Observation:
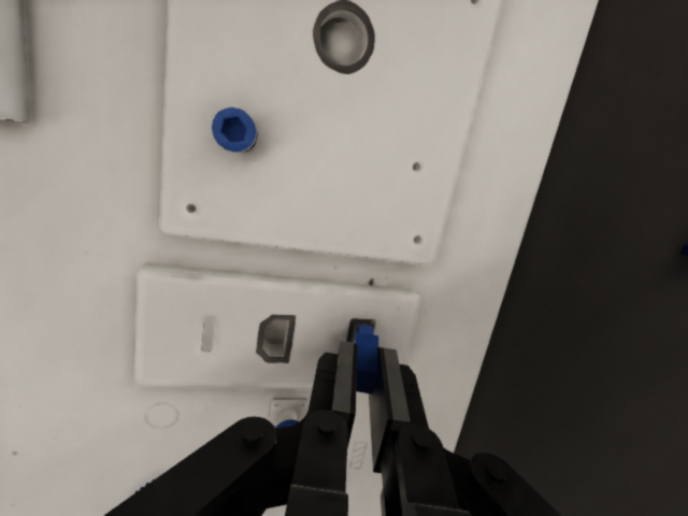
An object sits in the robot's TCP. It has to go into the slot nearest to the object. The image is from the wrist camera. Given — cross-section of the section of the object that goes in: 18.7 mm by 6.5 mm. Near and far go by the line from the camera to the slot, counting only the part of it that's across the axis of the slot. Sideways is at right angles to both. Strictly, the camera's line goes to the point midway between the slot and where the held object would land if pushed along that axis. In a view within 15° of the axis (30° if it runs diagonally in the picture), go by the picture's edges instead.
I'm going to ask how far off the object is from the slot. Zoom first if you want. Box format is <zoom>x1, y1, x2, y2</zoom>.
<zoom>310, 290, 420, 400</zoom>
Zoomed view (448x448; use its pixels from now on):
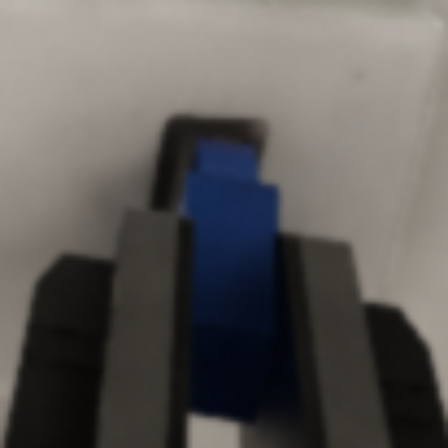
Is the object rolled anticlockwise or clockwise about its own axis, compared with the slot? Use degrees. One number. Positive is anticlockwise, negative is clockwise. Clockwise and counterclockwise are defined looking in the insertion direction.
1
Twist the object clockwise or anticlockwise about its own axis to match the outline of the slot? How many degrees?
clockwise, 1 degree
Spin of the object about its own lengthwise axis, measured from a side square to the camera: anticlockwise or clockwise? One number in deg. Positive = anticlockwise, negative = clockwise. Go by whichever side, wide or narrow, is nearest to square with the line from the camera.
-13
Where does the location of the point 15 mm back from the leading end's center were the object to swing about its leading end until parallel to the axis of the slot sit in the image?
[249, 297]
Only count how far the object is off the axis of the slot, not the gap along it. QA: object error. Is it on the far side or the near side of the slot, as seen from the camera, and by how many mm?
Near side, 2 mm
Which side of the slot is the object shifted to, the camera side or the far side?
The camera side, 2 mm.
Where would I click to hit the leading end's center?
[211, 217]
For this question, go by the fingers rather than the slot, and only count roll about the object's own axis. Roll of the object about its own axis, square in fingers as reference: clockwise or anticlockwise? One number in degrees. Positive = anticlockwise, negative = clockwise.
0
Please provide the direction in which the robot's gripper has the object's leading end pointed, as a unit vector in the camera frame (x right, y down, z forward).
[0.02, -0.30, 0.96]
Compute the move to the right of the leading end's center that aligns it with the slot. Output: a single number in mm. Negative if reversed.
-1
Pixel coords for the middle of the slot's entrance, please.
[199, 215]
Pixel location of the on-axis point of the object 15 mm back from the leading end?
[215, 299]
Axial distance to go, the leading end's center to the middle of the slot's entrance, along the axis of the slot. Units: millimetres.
4 mm
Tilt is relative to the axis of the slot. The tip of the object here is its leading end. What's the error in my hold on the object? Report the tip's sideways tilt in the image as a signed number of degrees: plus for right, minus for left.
12°
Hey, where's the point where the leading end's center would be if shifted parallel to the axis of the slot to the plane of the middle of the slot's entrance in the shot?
[202, 199]
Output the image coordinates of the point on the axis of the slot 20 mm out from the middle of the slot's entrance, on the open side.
[248, 322]
